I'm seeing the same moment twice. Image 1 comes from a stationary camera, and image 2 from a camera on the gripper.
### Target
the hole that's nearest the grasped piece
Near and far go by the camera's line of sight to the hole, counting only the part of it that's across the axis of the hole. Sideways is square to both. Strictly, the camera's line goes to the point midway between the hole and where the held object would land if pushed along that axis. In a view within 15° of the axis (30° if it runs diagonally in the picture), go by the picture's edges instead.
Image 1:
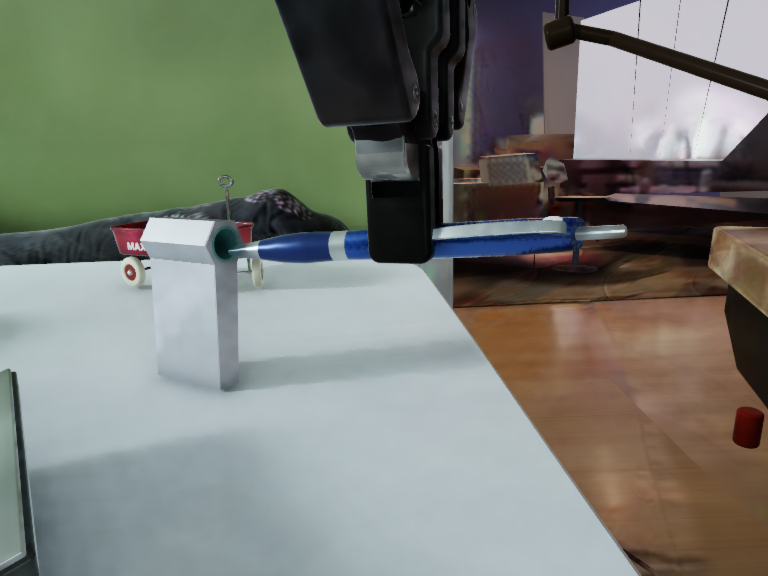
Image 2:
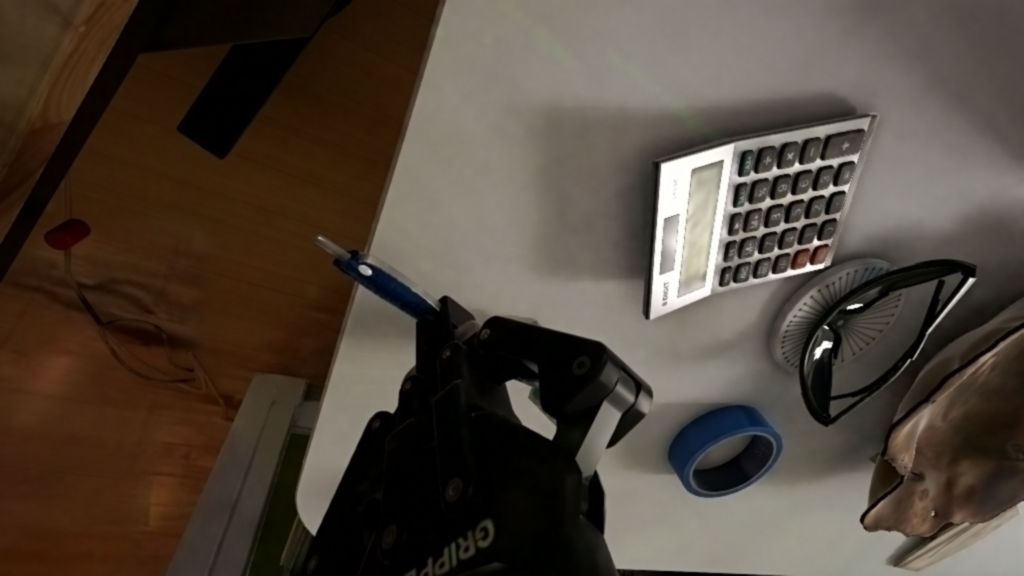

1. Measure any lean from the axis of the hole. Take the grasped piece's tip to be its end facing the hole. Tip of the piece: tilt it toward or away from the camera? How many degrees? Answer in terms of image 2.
Toward, 2°
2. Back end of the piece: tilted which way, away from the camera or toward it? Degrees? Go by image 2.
Toward the camera, 2°
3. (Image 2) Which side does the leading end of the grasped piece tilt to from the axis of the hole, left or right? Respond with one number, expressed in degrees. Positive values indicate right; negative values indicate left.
10
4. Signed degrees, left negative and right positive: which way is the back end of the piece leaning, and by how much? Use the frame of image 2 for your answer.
-10°
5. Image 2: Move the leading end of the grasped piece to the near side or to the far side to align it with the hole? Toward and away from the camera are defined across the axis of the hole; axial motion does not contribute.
Near side
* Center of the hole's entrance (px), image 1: (225, 244)
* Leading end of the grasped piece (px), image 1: (230, 251)
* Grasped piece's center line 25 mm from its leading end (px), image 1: (286, 248)
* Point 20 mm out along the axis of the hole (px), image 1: (266, 247)
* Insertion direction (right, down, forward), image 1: [-0.88, -0.10, 0.47]
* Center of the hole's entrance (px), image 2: (543, 389)
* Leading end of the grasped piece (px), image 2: (539, 386)
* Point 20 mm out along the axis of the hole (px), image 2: (524, 369)
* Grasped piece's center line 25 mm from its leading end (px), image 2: (510, 367)
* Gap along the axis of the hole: 0 mm
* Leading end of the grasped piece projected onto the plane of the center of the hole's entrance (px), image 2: (539, 386)
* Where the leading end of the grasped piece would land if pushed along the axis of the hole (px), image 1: (229, 251)
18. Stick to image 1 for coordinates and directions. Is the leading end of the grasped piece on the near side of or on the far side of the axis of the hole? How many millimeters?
2 mm to the far side
